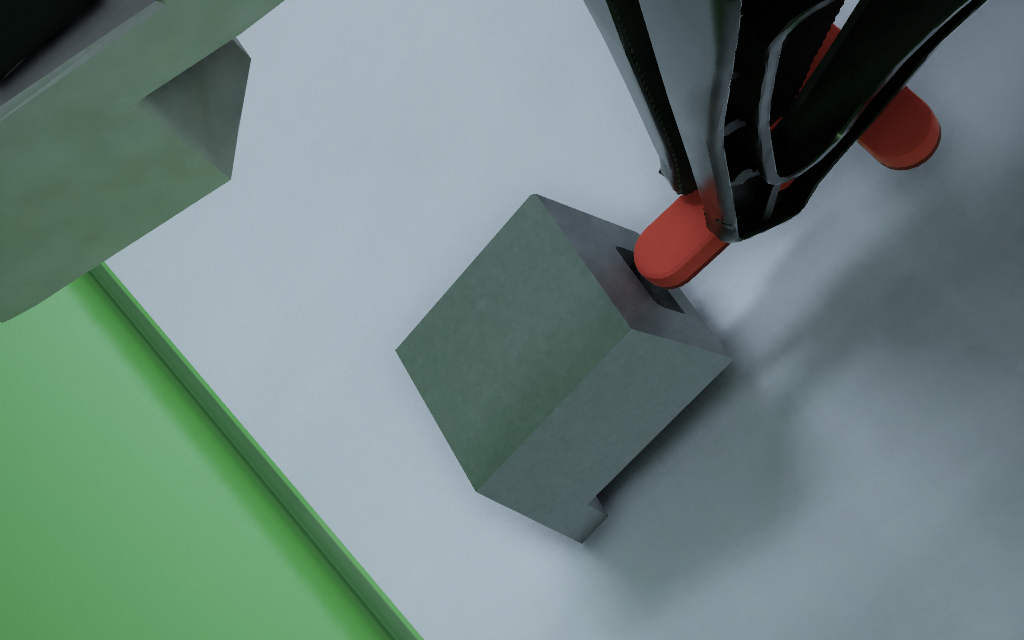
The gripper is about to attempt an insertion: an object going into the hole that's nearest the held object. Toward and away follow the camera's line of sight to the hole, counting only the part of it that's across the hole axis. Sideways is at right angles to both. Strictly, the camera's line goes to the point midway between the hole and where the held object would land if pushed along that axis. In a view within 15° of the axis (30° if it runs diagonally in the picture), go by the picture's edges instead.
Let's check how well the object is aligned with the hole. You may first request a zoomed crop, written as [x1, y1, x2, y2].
[570, 190, 740, 360]
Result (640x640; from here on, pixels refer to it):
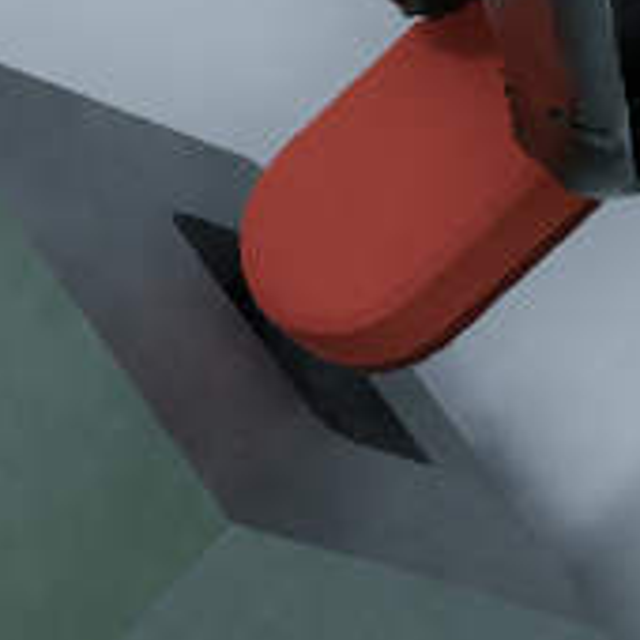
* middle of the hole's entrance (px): (297, 335)
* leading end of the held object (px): (276, 323)
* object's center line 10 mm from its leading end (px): (467, 143)
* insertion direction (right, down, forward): [-0.62, 0.69, 0.37]
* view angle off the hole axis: 73 degrees
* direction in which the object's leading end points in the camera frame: [-0.71, 0.68, 0.20]

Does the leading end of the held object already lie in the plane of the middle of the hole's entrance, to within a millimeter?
yes
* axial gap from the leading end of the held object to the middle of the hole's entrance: 1 mm
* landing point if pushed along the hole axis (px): (263, 337)

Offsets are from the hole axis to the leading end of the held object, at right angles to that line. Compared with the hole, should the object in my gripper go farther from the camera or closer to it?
It should go farther from the camera.

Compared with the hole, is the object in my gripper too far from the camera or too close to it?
It's too close to the camera.

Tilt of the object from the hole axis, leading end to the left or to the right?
left

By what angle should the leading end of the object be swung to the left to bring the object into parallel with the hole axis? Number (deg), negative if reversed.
-3

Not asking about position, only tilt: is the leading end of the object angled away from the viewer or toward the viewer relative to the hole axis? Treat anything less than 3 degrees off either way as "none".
toward

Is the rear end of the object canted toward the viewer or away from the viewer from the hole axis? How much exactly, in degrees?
away, 10 degrees
